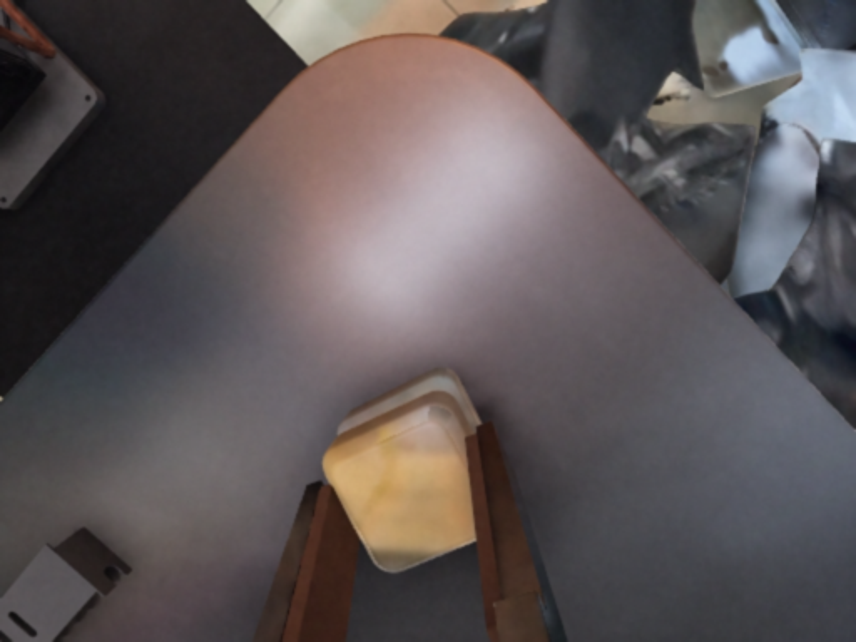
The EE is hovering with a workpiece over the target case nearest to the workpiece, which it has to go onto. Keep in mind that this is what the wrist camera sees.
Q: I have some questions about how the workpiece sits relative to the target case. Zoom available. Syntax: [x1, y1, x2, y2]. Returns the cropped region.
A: [260, 340, 530, 610]
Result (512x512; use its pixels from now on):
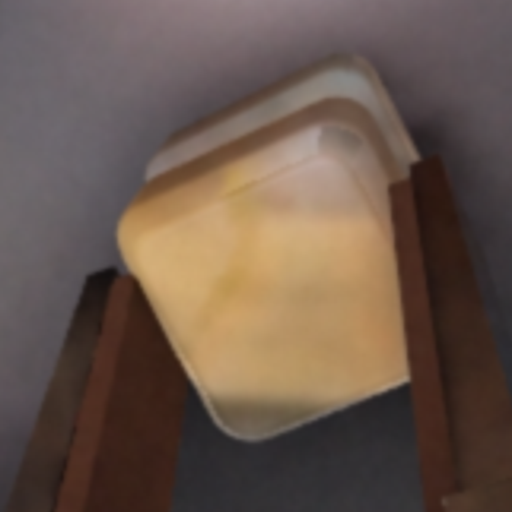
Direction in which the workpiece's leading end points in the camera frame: [0.10, -0.16, 0.98]
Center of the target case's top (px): [299, 233]

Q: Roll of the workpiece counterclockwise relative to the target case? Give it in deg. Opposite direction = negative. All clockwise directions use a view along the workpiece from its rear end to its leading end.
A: 0

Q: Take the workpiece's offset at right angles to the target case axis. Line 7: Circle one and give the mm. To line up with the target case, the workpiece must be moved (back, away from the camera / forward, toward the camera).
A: Forward, toward the camera, 2 mm

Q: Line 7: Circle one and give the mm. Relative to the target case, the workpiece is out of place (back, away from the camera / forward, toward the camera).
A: Back, away from the camera, 2 mm
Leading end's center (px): [299, 249]
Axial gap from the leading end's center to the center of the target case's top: 1 mm
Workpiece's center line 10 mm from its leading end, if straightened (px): [290, 284]
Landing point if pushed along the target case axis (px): [299, 247]
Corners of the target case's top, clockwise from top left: [142, 180], [349, 80], [457, 287], [251, 379]
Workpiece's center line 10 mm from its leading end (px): [289, 286]

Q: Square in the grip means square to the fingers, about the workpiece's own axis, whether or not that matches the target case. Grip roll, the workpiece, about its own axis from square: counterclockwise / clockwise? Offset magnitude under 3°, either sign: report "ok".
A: Counterclockwise
